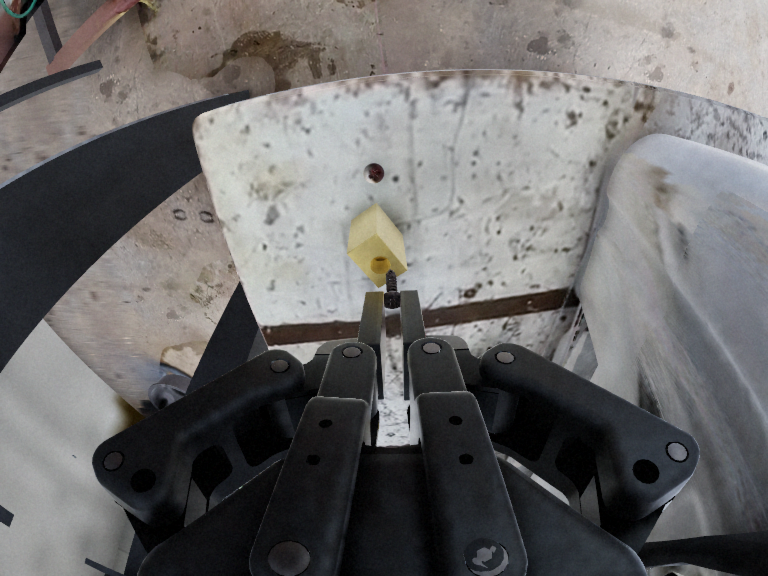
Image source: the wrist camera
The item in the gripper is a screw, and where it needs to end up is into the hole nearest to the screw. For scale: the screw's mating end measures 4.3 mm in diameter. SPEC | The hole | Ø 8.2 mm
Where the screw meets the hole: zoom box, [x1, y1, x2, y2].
[330, 220, 430, 320]
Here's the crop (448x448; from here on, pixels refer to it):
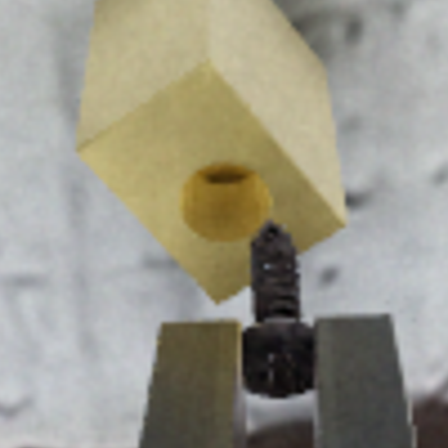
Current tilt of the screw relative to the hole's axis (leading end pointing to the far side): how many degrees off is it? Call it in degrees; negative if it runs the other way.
-17
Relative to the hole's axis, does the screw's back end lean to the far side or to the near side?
Far side
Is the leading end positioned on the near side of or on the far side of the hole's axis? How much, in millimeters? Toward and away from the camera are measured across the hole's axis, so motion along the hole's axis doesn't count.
Far side, 1.5 mm
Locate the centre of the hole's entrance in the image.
(224, 203)
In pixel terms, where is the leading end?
(270, 223)
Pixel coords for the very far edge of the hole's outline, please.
(227, 242)
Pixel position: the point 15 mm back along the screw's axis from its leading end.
(278, 361)
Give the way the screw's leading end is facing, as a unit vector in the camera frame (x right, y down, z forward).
[-0.03, -0.80, 0.60]
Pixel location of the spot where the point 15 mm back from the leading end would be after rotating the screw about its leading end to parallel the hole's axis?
(277, 322)
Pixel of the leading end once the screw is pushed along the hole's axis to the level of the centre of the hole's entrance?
(269, 215)
